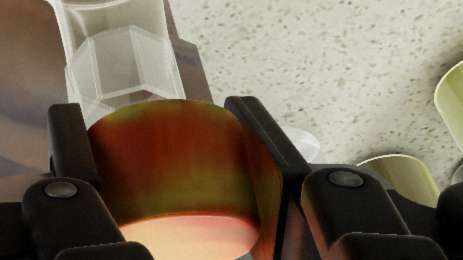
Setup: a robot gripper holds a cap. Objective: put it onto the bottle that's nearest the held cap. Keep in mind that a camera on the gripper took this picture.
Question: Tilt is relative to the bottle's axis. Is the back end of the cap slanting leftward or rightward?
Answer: It slants leftward.
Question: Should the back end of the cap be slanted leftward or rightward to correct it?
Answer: It should be slanted rightward.
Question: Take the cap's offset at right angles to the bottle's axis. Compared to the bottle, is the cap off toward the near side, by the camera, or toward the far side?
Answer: Toward the near side, 7 mm.
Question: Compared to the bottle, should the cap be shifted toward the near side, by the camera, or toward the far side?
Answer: Toward the far side, 7 mm.
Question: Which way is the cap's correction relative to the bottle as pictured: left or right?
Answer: Left
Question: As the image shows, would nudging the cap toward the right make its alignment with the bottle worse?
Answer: Yes
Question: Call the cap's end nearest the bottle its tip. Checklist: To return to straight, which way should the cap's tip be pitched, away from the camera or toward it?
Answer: The tip should be pitched 16° away from the camera.
